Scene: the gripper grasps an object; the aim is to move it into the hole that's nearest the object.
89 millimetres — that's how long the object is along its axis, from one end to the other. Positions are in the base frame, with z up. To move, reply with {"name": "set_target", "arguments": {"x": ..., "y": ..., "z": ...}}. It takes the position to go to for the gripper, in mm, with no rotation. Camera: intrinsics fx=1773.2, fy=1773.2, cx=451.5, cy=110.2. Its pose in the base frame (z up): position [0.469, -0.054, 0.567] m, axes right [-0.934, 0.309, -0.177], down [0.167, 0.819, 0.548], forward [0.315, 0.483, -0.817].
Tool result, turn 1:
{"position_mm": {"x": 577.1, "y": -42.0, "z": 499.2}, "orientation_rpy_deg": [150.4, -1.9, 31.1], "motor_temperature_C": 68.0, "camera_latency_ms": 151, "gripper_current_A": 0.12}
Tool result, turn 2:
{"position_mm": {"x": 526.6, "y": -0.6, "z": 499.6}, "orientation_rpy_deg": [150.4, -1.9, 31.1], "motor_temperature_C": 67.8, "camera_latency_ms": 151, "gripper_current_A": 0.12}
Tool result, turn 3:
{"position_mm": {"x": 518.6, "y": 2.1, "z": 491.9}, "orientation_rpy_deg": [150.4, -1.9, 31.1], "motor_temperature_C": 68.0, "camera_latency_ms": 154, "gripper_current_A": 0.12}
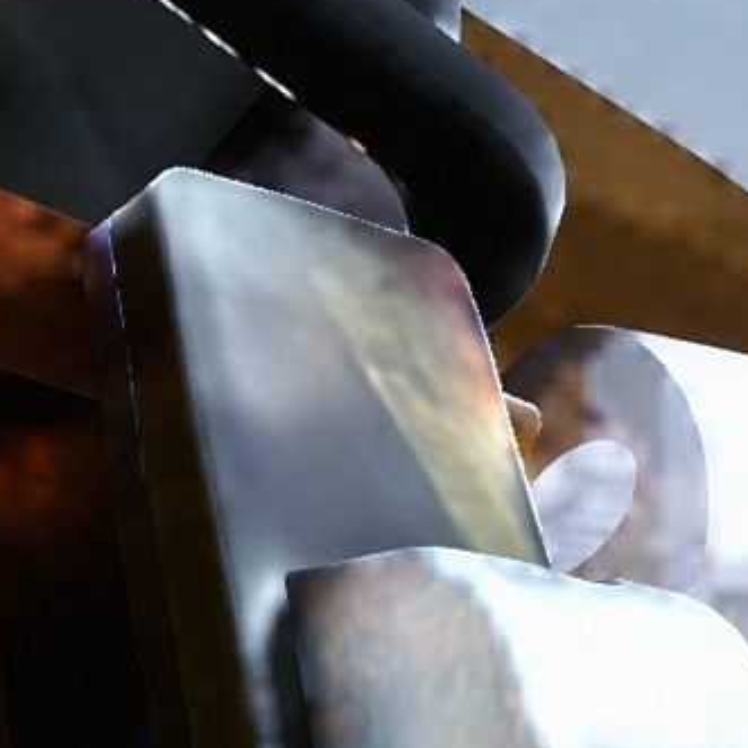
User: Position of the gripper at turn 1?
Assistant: {"x": 577.1, "y": -42.0, "z": 499.2}
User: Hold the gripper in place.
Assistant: {"name": "set_target", "arguments": {"x": 518.6, "y": 2.1, "z": 491.9}}
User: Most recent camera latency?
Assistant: 154 ms
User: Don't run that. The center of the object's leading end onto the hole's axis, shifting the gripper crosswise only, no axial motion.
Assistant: {"name": "set_target", "arguments": {"x": 521.6, "y": 4.4, "z": 492.3}}
